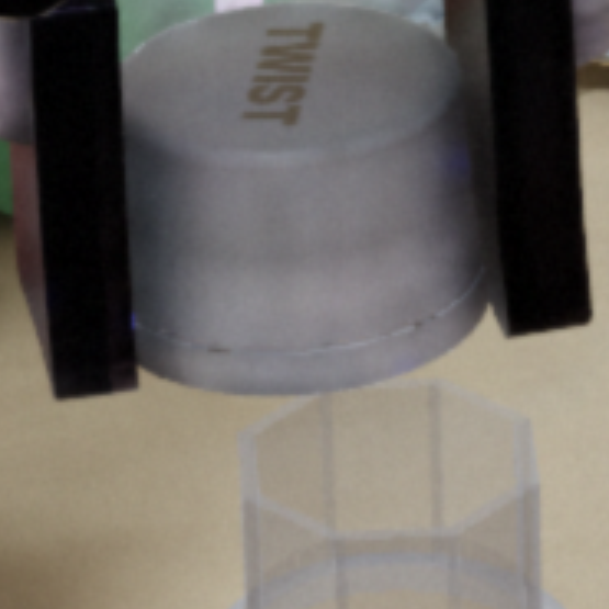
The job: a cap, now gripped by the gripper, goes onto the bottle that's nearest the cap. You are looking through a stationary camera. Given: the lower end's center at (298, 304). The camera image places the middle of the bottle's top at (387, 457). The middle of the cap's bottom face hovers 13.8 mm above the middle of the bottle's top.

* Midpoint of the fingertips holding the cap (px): (303, 311)
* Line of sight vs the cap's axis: 62°
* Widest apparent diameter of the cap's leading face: 382 px
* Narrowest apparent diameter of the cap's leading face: 176 px
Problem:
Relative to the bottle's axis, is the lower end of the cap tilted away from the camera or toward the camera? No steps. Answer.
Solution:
Toward
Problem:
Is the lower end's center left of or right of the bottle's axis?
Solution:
Left
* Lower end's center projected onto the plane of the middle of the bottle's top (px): (303, 444)
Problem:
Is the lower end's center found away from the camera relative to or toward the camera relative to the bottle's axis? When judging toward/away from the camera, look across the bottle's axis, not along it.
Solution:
Away
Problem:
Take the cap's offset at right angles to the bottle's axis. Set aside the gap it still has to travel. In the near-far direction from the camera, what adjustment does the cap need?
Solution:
Move it nearer the camera.
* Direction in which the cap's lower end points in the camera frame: [0.08, 0.89, 0.45]
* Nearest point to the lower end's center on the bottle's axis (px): (383, 317)
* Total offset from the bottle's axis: 7.5 mm
